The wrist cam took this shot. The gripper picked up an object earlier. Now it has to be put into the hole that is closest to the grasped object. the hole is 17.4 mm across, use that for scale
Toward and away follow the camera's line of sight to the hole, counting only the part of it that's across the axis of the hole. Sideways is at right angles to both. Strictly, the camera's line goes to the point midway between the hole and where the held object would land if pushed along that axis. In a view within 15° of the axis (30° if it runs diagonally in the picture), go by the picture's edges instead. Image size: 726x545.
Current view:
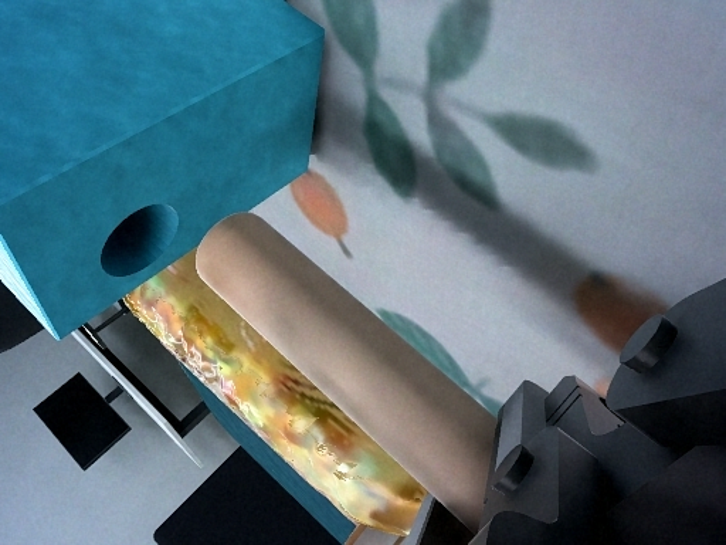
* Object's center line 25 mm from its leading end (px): (312, 320)
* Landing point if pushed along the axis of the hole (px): (177, 200)
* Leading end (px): (217, 235)
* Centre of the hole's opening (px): (141, 241)

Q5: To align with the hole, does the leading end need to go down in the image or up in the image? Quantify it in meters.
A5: 0.0104 m down

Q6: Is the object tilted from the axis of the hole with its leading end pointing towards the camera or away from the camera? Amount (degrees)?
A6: 1° away
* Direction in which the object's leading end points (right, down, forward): [-0.74, -0.61, 0.29]
